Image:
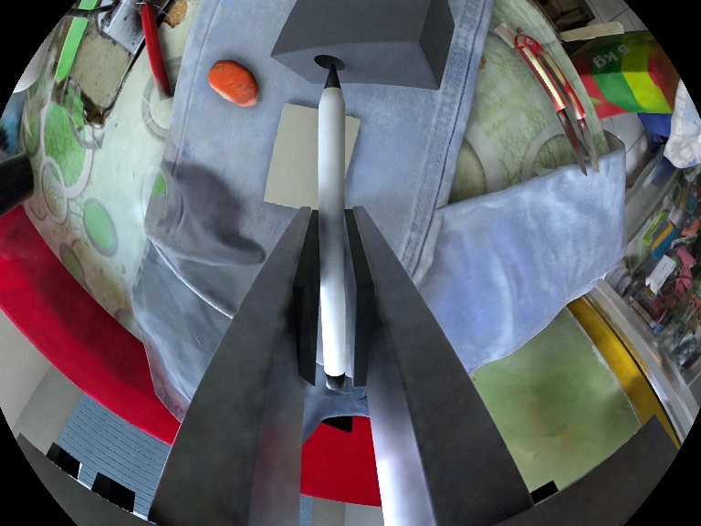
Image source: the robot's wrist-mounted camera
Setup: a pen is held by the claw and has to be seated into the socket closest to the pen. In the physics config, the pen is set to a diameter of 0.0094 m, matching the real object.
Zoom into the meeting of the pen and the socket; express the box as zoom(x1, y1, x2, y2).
zoom(260, 20, 380, 140)
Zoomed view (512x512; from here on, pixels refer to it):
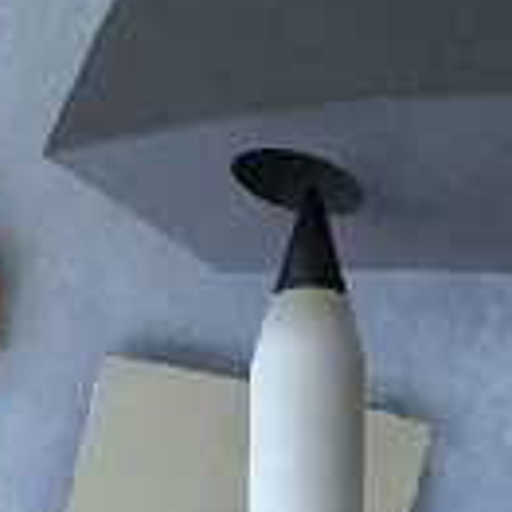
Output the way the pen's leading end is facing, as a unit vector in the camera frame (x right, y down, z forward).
[0.00, -0.96, -0.28]
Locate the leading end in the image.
x=312, y=183
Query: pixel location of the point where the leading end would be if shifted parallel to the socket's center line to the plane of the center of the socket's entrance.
x=318, y=168
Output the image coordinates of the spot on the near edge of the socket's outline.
x=309, y=154
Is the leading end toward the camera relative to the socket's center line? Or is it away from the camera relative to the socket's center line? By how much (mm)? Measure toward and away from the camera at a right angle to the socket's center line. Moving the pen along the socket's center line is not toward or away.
toward, 4.1 mm
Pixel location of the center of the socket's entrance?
x=298, y=183
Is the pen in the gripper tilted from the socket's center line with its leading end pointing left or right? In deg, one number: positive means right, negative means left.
-16
